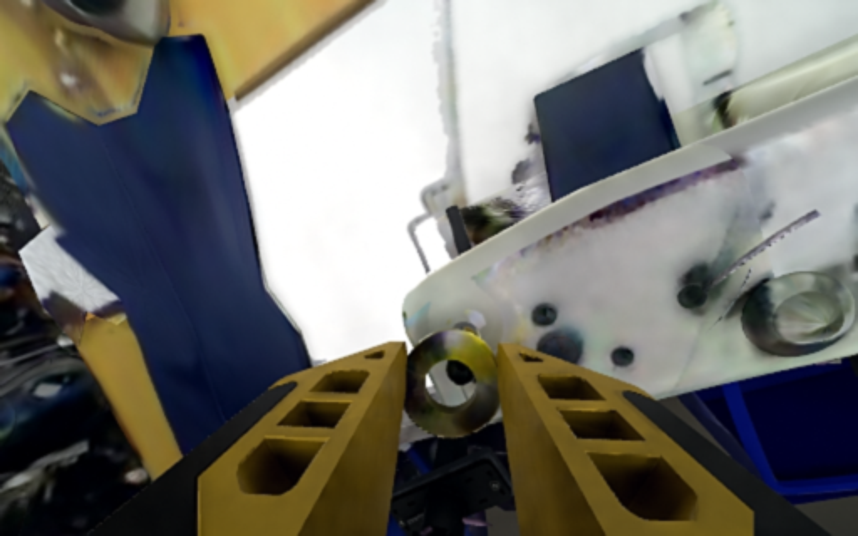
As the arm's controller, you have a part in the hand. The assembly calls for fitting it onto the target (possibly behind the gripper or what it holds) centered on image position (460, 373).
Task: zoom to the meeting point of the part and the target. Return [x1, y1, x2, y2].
[360, 300, 530, 470]
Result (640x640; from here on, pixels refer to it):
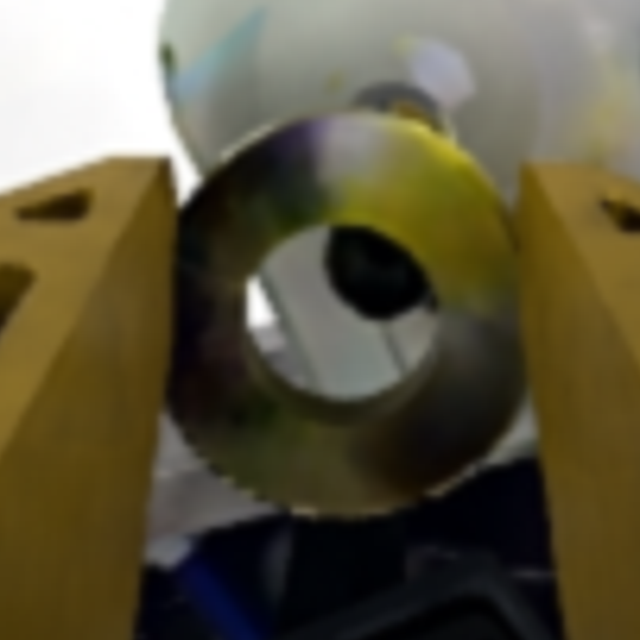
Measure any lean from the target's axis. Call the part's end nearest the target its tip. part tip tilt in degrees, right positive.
-4
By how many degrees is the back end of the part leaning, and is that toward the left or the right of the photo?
4°, toward the right.
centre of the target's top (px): (380, 276)
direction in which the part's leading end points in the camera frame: [0.09, 0.01, 1.00]
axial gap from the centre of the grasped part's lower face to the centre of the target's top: 5 mm
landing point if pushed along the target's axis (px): (342, 271)
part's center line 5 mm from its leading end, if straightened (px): (331, 331)
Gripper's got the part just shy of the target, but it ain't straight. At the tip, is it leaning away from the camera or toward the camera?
Away
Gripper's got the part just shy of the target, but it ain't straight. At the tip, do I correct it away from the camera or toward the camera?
Toward
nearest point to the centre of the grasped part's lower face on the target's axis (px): (376, 304)
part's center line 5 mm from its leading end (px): (336, 321)
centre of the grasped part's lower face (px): (337, 299)
